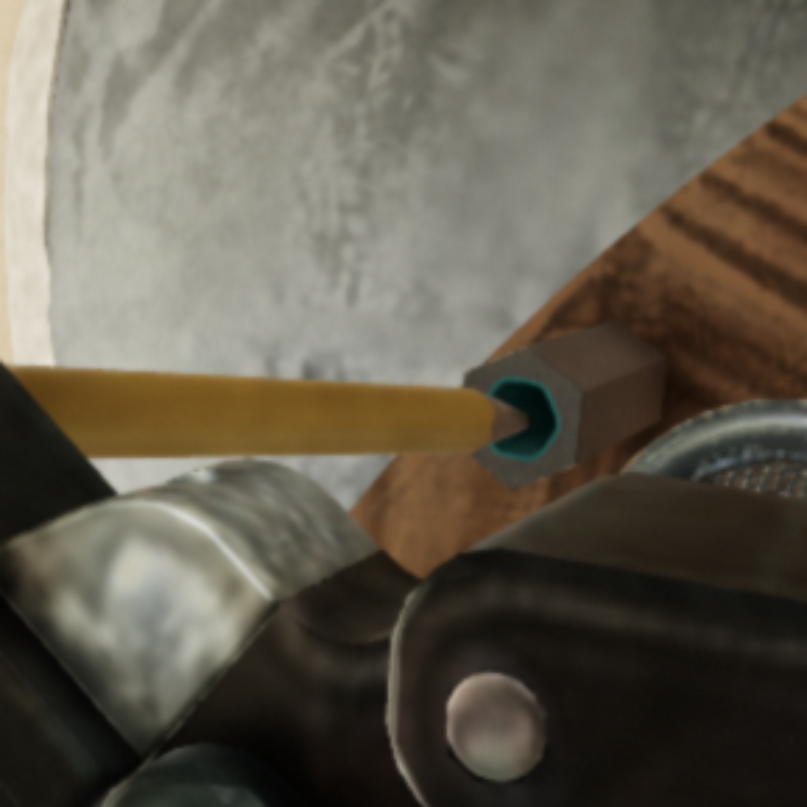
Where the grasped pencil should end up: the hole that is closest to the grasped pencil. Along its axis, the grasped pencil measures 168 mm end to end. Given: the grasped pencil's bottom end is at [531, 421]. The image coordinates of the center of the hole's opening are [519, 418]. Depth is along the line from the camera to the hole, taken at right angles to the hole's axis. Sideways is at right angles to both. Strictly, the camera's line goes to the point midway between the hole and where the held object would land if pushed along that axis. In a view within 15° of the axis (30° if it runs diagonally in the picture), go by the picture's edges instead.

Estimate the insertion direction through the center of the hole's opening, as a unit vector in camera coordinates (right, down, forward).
[0.33, 0.06, 0.94]

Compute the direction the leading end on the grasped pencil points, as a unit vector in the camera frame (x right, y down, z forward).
[0.45, 0.17, 0.88]

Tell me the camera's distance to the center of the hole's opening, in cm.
23.4 cm

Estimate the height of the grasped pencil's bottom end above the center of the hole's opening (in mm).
3.4 mm

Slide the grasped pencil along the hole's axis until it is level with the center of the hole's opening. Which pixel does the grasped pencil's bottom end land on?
[539, 417]

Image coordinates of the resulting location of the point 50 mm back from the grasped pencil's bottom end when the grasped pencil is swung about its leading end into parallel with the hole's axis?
[376, 485]

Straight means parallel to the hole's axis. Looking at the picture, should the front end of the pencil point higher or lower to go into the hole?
higher

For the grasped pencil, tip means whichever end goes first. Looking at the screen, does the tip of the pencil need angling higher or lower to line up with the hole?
Higher

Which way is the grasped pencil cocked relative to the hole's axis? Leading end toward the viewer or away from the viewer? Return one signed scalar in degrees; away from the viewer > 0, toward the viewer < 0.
-4.4

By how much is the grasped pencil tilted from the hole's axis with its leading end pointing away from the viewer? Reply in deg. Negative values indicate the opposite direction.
-4.4

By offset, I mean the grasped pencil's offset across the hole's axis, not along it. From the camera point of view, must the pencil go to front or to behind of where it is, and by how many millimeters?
To behind, 2.4 mm
